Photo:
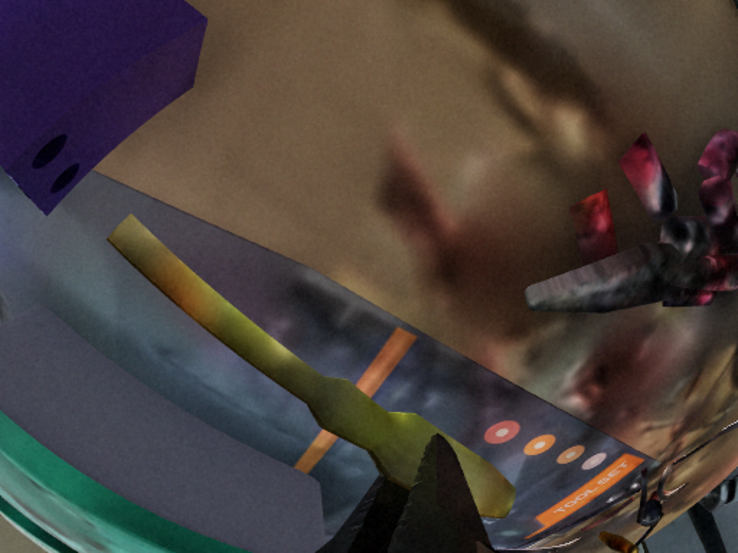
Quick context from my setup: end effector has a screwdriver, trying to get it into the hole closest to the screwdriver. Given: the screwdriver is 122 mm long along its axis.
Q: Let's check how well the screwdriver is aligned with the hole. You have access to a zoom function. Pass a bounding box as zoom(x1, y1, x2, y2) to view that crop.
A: zoom(0, 70, 260, 330)
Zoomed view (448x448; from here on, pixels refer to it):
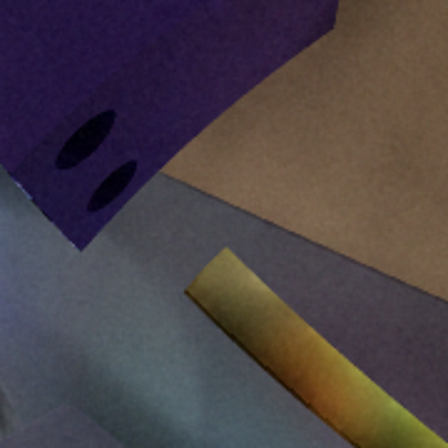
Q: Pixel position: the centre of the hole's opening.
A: [86, 140]
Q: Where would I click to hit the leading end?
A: [203, 268]
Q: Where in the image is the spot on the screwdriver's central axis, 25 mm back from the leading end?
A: [382, 432]
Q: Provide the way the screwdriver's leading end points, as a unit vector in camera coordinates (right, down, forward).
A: [-0.69, -0.65, -0.31]
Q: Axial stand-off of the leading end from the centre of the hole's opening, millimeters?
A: 20.4 mm
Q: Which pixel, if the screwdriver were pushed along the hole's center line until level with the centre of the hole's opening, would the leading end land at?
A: [92, 147]
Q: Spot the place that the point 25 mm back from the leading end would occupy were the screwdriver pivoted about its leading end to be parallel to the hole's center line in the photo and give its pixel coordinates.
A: [383, 432]
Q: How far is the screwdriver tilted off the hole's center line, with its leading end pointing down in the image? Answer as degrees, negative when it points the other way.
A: -0.3
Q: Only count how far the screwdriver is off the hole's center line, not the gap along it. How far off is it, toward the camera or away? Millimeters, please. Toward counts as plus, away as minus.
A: -2.0 mm
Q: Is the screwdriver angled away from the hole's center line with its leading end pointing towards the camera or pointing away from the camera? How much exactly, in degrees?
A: Towards, 0.5°
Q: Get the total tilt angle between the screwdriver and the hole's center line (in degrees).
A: 0.6°
